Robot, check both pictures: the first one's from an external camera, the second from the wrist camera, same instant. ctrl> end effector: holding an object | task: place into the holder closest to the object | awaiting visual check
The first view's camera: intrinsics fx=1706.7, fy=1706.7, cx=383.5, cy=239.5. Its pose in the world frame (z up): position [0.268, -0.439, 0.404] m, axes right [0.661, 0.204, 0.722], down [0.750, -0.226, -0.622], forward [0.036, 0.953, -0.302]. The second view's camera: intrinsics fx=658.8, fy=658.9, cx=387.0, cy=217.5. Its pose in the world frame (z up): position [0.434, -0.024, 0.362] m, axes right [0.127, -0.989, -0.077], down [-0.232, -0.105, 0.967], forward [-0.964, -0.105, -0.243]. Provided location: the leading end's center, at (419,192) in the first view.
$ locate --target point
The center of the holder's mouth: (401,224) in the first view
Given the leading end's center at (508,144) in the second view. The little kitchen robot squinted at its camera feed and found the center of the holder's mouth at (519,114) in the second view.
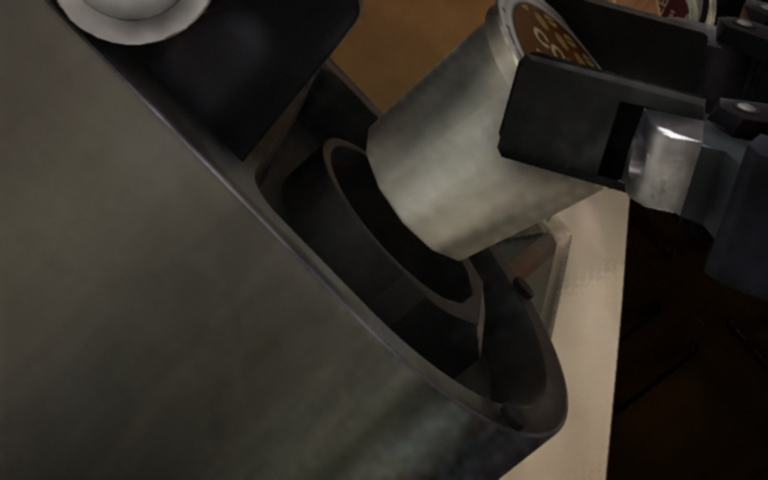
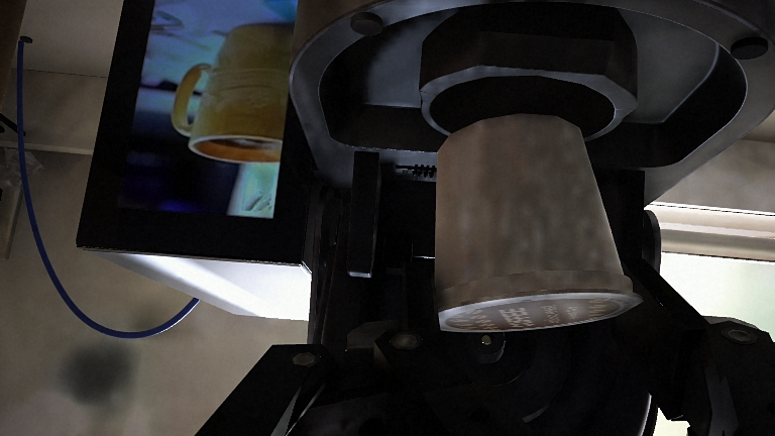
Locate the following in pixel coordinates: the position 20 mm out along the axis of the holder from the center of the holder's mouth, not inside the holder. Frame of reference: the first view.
(467,168)

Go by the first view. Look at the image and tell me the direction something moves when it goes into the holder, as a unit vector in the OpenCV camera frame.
[-0.72, 0.62, 0.30]

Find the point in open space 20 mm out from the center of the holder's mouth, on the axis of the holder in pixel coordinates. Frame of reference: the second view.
(517,188)

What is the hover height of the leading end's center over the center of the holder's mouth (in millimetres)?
7.6

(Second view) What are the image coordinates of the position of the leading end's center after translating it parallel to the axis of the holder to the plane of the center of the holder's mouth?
(509,117)

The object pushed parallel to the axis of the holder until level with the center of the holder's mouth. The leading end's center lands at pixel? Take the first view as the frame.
(395,213)

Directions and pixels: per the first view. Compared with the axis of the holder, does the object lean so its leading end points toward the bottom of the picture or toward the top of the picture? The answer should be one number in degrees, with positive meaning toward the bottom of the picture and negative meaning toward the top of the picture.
-5

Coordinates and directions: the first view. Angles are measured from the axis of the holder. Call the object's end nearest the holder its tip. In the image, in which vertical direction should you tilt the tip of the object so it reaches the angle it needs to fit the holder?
Down

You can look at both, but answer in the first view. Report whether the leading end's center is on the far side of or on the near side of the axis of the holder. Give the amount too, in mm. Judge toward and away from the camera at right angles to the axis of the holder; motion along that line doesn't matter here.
1.7 mm to the far side

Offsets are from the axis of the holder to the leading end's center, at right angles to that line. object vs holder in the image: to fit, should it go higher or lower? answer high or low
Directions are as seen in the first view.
low

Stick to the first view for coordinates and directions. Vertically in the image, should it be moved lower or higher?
Lower

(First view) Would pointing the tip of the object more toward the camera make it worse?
No

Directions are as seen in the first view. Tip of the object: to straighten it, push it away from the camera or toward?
Toward
